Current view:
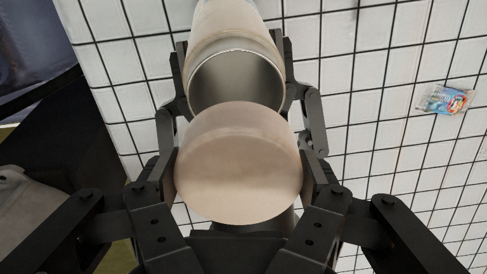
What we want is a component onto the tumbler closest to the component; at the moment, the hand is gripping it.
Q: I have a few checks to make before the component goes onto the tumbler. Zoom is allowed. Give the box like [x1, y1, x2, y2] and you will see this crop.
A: [80, 0, 320, 240]
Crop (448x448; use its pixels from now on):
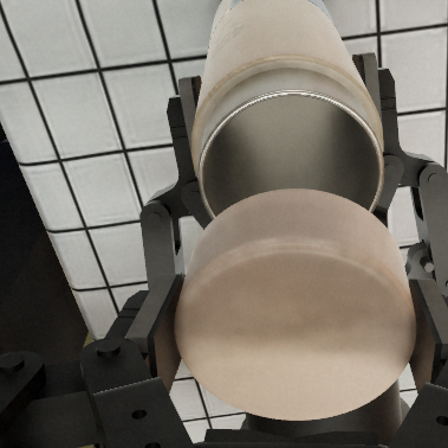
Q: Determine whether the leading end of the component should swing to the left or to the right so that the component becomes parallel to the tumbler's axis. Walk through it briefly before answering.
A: Leading end at [297, 282]
20 mm back along its center line: [295, 328]
If it were straight, that would be at [302, 327]
The difference has a component of 6.5 px to the left
At about 3.71 px/mm, that's 6.5 / 3.71 = 1.8 mm
Its tail end leans asin(1.8 / 20) = 5° that way, so its leading end points to the right
Final answer: left
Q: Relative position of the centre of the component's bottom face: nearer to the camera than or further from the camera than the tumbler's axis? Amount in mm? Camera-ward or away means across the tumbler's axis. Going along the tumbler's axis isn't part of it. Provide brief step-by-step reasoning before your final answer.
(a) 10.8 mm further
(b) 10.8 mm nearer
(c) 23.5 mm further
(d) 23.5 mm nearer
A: Leading end at [297, 282], tumbler at [292, 181]
Gap along the axis ≈ 18.9 mm
Pushed straight on, it lands at [293, 247]
Its miss has a component of 65.2 px further from the camera
Scale that way ≈ 2.77 px/mm
Offset = 65.2 / 2.77 = 23.5 mm
Final answer: c
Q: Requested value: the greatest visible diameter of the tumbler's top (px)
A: 189 px
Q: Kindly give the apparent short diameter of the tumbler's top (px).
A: 169 px
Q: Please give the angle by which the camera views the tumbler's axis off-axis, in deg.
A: 27°
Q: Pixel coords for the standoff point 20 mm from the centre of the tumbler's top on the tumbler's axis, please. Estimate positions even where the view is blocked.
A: [297, 215]
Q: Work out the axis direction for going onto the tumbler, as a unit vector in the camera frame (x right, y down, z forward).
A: [-0.08, -0.56, 0.82]
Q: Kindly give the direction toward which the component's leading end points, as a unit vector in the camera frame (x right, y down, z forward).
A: [0.01, -0.57, 0.82]
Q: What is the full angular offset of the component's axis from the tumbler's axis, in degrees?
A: 5°
